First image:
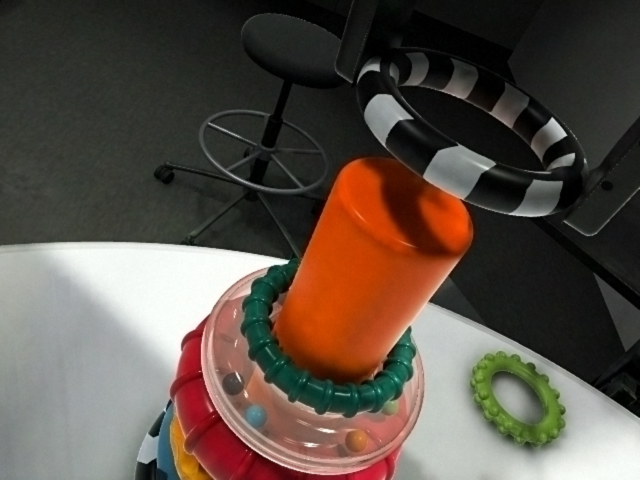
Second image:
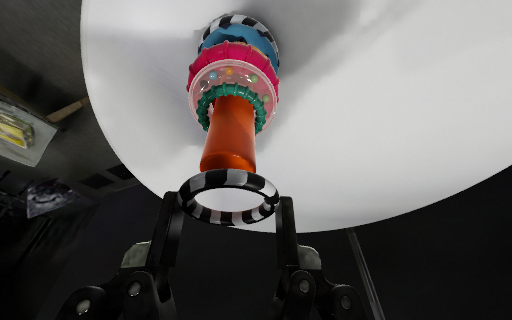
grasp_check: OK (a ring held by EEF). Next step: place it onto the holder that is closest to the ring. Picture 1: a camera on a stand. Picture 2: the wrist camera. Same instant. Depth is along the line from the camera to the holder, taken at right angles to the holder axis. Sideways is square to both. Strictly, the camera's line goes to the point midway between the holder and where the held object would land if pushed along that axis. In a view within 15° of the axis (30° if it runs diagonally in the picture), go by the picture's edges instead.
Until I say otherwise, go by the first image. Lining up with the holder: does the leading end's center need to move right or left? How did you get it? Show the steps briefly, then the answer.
Leading end at [462, 141], holder at [410, 197]
Gap along the axis ≈ 19.5 mm
Pushed straight on, it lands at [427, 199]
Its miss has a component of 15.6 px right
Scale that way ≈ 3.7 px/mm
Offset = 15.6 / 3.7 = 4.2 mm
Final answer: Left
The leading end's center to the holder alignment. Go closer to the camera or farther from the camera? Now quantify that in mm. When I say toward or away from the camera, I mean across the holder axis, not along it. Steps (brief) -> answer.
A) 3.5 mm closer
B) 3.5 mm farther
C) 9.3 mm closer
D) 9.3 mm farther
The first image: leading end at [462, 141], holder at [410, 197]
The second image: leading end at [230, 194], holder at [227, 173]
Let g be the gap along the axis, d the offset away from the first image's camera, and s the offset to the right in the first image
s ≈ 4.2 mm
In the first image it looks 18.5 mm out along the axis: 0.86 g + 0.52 d - 0.01 s = 18.5
In the second image it looks 13.1 mm out along the axis: 0.81 g - 0.57 d - 0.15 s = 13.1
Solving: g = 19.4 mm, d = 3.5 mm
Final answer: A
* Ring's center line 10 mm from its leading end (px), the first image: [483, 107]
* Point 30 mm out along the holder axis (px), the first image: [465, 102]
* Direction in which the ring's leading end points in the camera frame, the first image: [-0.33, 0.69, 0.64]
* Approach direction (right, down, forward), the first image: [-0.33, 0.70, 0.64]
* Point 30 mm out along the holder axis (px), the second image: [223, 213]
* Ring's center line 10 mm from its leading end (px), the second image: [229, 209]
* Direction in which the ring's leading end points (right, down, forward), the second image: [-0.02, -0.76, 0.64]
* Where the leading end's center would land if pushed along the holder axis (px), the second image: [232, 169]
